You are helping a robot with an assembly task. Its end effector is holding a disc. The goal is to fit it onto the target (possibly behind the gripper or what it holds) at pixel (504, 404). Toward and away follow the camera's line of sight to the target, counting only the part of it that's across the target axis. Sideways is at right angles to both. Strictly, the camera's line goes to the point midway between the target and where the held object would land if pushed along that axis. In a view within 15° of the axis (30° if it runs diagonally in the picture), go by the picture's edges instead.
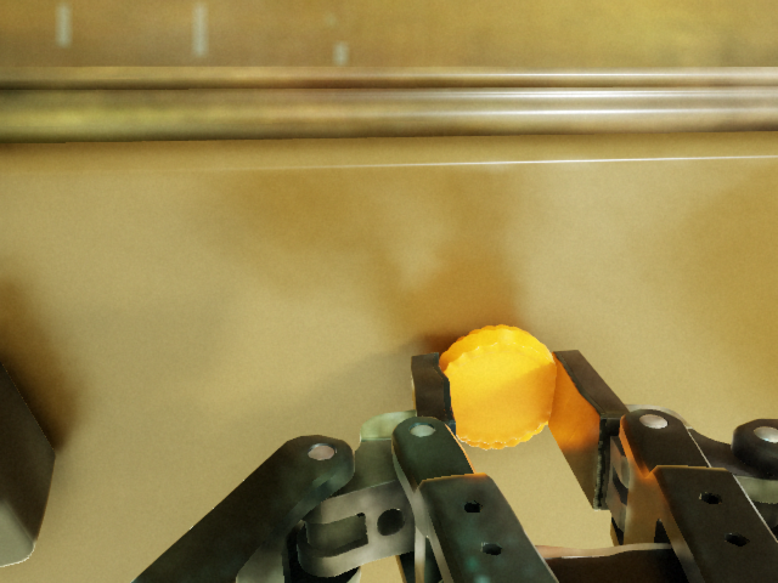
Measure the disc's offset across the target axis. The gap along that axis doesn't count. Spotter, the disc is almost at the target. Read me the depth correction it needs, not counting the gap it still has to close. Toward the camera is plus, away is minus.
-11.9 mm
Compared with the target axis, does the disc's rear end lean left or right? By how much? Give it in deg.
7° left
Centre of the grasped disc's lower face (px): [493, 379]
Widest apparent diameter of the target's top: 120 px
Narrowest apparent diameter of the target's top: 90 px
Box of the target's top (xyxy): [446, 355, 562, 449]
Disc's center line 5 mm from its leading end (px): [496, 392]
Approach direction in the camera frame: [-0.16, -0.48, 0.86]
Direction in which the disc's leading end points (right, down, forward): [-0.03, -0.51, 0.86]
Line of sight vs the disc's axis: 40°
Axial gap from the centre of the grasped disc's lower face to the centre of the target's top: 2.7 mm
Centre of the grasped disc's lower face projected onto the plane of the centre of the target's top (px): [490, 373]
